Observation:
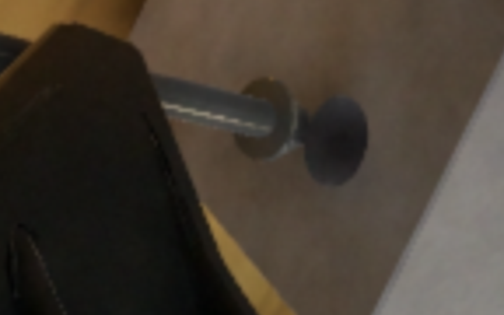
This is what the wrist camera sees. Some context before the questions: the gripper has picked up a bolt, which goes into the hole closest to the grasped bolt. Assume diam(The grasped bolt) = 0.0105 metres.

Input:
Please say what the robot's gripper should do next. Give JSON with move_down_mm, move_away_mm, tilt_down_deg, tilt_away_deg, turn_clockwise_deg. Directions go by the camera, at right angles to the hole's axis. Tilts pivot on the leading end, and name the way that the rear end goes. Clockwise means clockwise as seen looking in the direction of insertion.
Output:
{"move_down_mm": 0.1, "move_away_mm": -5.7, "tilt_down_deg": -3, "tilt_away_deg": 10, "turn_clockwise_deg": 0}

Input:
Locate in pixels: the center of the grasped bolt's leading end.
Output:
(291, 125)

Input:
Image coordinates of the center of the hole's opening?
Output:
(335, 140)

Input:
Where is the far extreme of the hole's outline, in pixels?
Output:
(306, 131)

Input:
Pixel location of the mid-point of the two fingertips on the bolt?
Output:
(19, 39)

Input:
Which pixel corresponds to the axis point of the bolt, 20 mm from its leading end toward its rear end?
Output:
(186, 100)

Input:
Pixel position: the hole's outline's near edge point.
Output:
(366, 151)

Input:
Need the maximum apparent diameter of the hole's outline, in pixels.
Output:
94

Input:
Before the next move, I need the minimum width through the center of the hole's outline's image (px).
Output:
63

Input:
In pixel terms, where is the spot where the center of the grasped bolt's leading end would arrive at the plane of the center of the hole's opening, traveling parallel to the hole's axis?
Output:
(307, 130)

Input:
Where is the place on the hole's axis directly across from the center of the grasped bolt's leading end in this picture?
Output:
(318, 135)
